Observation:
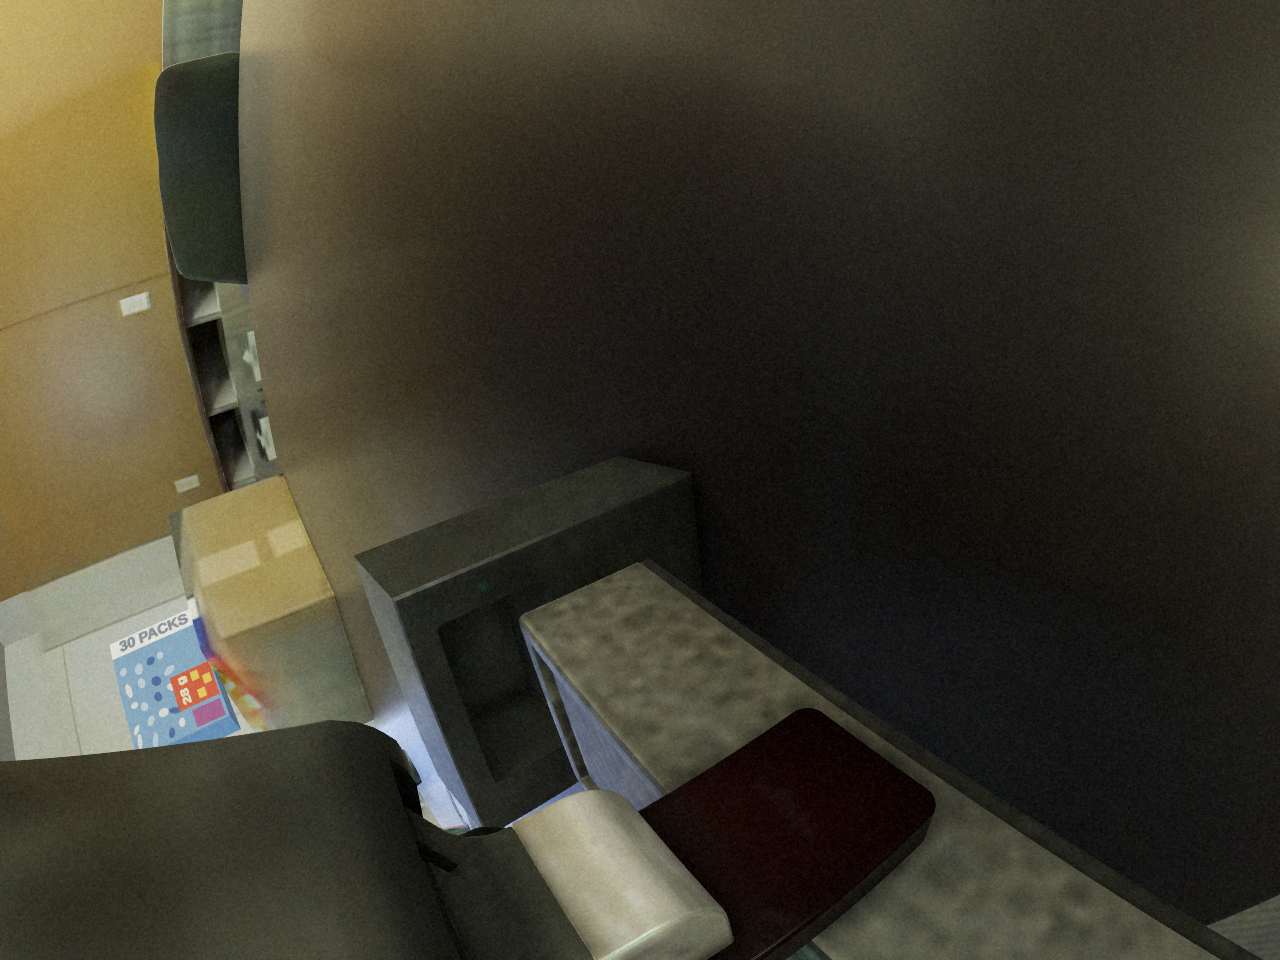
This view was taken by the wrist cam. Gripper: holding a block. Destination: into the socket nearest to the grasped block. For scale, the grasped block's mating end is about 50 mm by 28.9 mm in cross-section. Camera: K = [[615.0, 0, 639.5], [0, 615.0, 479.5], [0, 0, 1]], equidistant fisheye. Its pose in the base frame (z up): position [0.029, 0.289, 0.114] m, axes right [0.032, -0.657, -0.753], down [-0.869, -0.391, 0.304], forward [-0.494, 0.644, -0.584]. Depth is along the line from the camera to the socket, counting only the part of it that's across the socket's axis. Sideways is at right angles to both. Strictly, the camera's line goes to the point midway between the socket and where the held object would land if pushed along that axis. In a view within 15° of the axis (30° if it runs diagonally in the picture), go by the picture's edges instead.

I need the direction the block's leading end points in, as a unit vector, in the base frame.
[-0.16, 0.97, -0.16]
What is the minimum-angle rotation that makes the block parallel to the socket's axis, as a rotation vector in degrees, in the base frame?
[9, 2, 5]
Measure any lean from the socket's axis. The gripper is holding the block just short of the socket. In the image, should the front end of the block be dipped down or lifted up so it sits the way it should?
down
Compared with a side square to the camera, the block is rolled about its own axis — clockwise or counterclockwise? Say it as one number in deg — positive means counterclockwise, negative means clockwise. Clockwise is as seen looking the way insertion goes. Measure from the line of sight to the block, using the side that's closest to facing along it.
-21
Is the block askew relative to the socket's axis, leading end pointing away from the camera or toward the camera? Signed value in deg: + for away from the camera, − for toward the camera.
+1
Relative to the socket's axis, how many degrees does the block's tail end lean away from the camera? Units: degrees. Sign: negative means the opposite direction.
-1
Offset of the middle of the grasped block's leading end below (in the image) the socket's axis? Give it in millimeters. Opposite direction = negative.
-14.5
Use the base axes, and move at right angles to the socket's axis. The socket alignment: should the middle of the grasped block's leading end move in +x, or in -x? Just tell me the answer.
-x
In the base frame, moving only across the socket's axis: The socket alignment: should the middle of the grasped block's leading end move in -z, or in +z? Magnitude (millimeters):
+z, 7.6 mm
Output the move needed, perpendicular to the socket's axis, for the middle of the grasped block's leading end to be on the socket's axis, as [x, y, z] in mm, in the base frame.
[-15.2, -3.8, 7.6]
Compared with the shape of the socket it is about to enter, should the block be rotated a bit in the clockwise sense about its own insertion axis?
Yes
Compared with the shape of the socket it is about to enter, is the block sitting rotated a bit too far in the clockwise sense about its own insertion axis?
No
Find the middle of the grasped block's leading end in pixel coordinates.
(606, 675)
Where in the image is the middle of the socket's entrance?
(518, 687)
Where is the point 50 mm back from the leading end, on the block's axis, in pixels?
(762, 834)
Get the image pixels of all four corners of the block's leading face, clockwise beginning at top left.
(514, 613), (646, 552), (675, 719), (571, 777)
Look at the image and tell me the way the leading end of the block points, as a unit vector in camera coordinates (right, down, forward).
[-0.53, -0.29, 0.80]
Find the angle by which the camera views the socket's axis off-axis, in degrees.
41°
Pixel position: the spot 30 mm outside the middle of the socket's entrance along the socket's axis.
(587, 744)
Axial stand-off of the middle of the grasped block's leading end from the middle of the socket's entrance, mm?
31.1 mm
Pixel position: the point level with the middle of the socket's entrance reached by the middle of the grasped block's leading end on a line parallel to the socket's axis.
(529, 624)
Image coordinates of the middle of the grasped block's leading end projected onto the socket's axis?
(590, 747)
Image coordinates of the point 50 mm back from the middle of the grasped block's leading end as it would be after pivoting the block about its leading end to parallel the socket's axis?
(799, 791)
